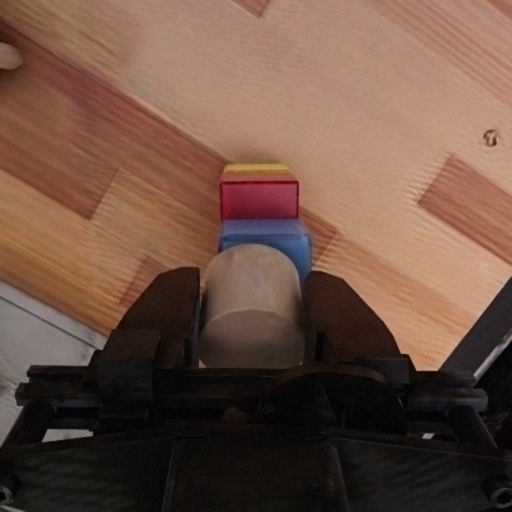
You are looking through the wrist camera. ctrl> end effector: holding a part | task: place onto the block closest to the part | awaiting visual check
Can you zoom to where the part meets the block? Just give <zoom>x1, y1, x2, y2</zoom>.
<zoom>140, 190, 380, 430</zoom>
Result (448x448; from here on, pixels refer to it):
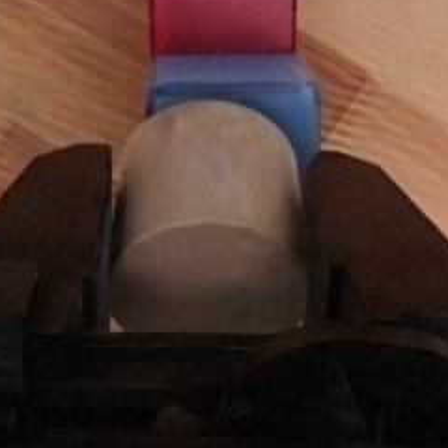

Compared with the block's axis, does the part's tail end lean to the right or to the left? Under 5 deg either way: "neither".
neither

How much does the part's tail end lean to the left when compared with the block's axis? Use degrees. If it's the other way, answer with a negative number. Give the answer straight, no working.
4

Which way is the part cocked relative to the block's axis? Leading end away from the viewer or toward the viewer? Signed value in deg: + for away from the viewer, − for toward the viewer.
-21

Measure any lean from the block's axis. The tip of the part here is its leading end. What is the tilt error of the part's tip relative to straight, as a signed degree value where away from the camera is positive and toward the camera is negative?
-21°

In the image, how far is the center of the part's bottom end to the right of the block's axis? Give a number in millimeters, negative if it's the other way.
-4.3

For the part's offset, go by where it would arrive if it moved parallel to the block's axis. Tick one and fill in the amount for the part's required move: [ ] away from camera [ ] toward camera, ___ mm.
Away from camera, 2.0 mm

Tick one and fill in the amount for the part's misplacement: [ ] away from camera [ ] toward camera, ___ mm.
Toward camera, 2.0 mm

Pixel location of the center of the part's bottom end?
(208, 170)

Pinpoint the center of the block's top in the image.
(233, 168)

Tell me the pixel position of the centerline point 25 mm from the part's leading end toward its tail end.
(207, 278)

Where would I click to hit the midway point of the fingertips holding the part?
(207, 201)

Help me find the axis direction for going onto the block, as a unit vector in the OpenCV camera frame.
[-0.03, -0.26, 0.97]

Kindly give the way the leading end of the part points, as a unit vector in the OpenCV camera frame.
[-0.01, -0.59, 0.81]

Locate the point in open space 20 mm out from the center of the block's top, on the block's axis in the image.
(240, 207)

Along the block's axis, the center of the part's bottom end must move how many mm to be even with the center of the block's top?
6.1 mm

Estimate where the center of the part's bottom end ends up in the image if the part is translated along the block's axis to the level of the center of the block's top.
(207, 159)

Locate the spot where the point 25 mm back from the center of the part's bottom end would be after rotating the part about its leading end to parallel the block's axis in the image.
(212, 224)

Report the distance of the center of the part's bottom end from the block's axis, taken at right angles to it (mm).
4.8 mm
